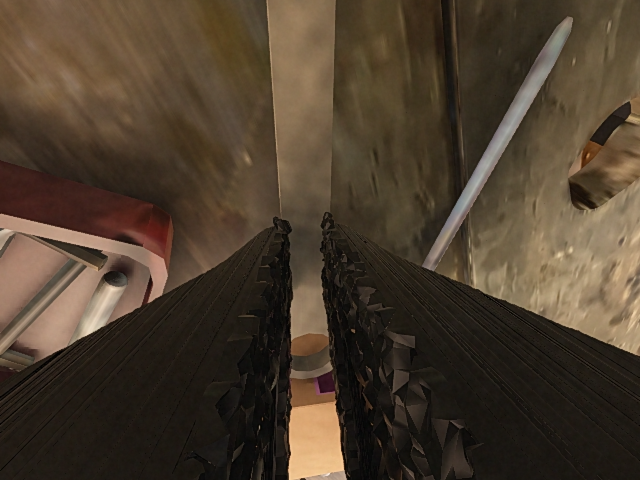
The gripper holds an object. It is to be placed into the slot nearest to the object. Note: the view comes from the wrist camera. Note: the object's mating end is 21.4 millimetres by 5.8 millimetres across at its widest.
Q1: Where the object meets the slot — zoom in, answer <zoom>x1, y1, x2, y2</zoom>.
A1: <zoom>100, 110, 460, 470</zoom>
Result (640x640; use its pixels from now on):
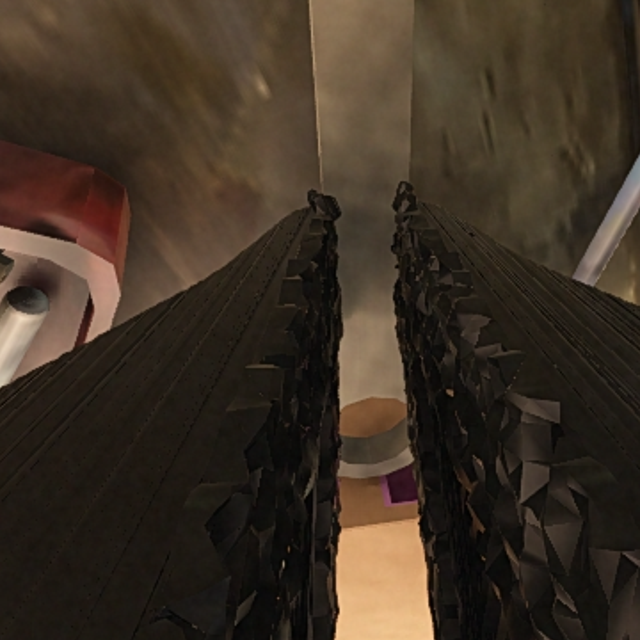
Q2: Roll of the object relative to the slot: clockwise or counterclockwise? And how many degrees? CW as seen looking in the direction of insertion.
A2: 1° clockwise
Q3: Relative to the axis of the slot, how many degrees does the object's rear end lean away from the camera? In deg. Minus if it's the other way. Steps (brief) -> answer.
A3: If it were straight, the object would be seen about 34° from end-on
It's seen about 38° from end-on
Its rear end leans 38 - 34 = 4° away from the camera, so its leading end points toward the camera
So: +4
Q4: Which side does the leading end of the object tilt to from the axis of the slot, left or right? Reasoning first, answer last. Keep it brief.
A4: Leading end at (370, 462)
50 mm back along its center line: (365, 205)
If it were straight, that would be at (390, 220)
The difference has a component of 29.1 px left
At about 7.85 px/mm, that's 29.1 / 7.85 = 3.7 mm
Its rear end leans asin(3.7 / 50) = 4° that way, so its leading end points right
So: right
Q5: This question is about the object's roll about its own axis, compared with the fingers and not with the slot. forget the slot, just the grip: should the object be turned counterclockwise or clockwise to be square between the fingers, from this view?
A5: clockwise
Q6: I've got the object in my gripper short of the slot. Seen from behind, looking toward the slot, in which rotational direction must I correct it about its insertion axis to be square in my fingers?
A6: Clockwise
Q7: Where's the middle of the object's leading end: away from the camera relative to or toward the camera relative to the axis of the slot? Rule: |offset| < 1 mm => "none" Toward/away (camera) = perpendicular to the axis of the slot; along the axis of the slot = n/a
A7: toward
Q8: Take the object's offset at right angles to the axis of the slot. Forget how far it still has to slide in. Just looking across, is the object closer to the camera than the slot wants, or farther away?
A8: closer
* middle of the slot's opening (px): (453, 473)
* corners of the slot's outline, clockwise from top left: (383, 462), (510, 446), (525, 485), (391, 503)
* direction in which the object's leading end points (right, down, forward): [-0.01, 0.85, 0.52]
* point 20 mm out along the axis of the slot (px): (470, 398)
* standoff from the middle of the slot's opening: 2.7 mm
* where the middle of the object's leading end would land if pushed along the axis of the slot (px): (369, 471)
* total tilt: 5°
